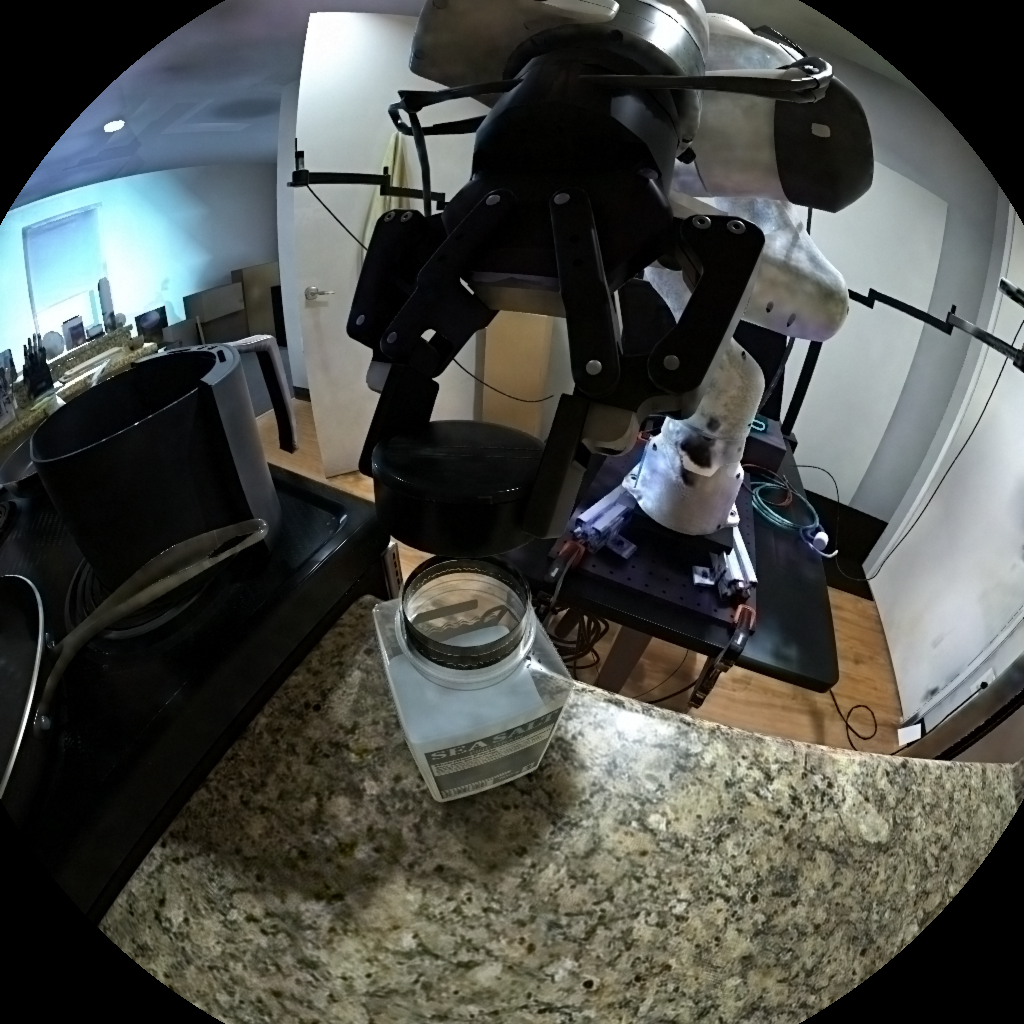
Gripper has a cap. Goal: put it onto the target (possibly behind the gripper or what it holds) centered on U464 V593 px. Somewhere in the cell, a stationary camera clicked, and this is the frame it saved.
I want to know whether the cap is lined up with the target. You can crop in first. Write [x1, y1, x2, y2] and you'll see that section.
[320, 380, 640, 700]
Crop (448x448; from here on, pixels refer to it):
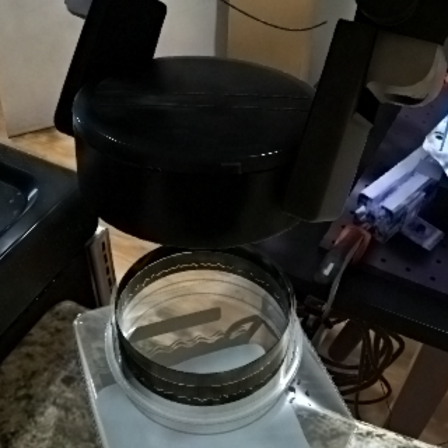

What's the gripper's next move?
Swing the cap's back end 2° left and 6° closer to the camera, pivoting on its bottom. Shift the cap 6.7 mm closer to the camera. Then guide it straight on.

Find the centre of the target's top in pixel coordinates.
(202, 299)

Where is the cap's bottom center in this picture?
(199, 175)

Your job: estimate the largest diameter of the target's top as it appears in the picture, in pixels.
186 px

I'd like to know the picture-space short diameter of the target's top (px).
143 px

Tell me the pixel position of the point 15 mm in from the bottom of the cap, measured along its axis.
(202, 114)

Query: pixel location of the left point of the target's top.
(109, 299)

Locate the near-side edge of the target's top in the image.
(205, 379)

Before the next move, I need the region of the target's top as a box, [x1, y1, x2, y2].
[110, 234, 296, 378]

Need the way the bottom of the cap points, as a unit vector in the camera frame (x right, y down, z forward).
[-0.10, 0.85, 0.52]

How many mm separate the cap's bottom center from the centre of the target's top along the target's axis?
35.2 mm

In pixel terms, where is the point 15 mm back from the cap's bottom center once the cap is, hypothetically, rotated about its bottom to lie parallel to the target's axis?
(199, 118)

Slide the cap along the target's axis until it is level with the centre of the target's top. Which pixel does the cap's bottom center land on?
(200, 280)

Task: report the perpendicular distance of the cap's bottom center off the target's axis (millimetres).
6.7 mm
